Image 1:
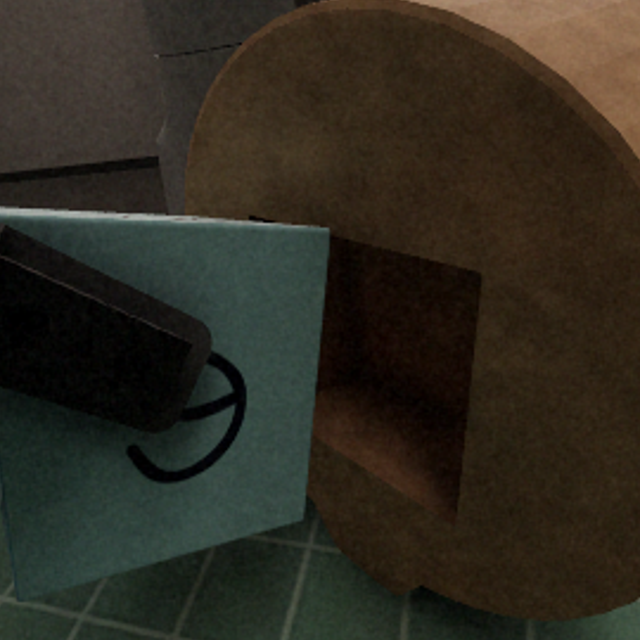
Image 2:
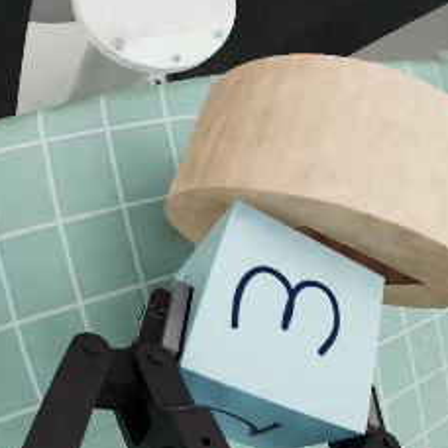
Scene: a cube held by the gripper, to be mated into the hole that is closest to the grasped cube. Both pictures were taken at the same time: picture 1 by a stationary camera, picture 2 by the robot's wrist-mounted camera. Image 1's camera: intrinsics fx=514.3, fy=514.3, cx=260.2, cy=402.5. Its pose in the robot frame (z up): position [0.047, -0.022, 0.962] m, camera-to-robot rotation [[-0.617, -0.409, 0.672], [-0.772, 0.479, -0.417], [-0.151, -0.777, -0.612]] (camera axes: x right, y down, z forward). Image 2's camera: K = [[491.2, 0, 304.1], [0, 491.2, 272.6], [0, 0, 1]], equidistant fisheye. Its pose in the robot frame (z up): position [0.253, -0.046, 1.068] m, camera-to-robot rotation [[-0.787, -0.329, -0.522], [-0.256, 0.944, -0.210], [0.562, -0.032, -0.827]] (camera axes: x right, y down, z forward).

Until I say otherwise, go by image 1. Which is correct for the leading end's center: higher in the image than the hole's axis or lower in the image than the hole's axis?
higher
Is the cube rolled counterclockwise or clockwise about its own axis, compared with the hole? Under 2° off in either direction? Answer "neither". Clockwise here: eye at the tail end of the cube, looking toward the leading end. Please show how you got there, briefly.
Across its leading end, its midline runs from x=241, y=463 to x=251, y=221
Matched to the hole, that would run from x=234, y=456 to x=260, y=223
So it's rolled about 8° counterclockwise
=> counterclockwise
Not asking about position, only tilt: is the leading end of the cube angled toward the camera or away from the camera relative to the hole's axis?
away
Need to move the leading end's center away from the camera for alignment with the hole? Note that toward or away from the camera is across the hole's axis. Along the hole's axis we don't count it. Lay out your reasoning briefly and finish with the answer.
Image 1: leading end at x=245, y=352, hole at x=350, y=368
Image 2: leading end at x=272, y=275, hole at x=322, y=262
Let g be the gap along the axis, d the offset away from image 1's camera, and s the offset downward in image 1
s ≈ -18.1 mm
In image 1 it looks 21.8 mm out along the axis: 0.82 g + 0.57 d + 0.05 s = 21.8
In image 2 it looks -19.4 mm across the axis (right is positive): -0.99 d + 0.11 s = -19.4
Solving: g = 15.5 mm, d = 17.6 mm
=> no
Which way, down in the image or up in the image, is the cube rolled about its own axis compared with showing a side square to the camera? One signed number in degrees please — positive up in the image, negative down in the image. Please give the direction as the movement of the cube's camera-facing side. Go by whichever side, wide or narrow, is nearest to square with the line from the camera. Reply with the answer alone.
-17
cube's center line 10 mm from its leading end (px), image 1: x=213, y=355
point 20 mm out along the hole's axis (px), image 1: x=293, y=404
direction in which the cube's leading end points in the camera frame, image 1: [0.87, -0.13, 0.48]
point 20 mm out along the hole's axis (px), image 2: x=311, y=302
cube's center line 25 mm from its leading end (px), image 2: x=259, y=325
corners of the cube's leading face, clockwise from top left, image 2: x=236, y=197, x=385, y=277, x=298, y=329, x=176, y=274
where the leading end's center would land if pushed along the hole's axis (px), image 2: x=281, y=242
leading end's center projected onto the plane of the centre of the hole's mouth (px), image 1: x=286, y=329
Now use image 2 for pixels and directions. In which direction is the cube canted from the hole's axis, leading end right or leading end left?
left
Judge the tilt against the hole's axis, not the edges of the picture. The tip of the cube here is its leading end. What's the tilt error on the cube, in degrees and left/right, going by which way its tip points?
2° left
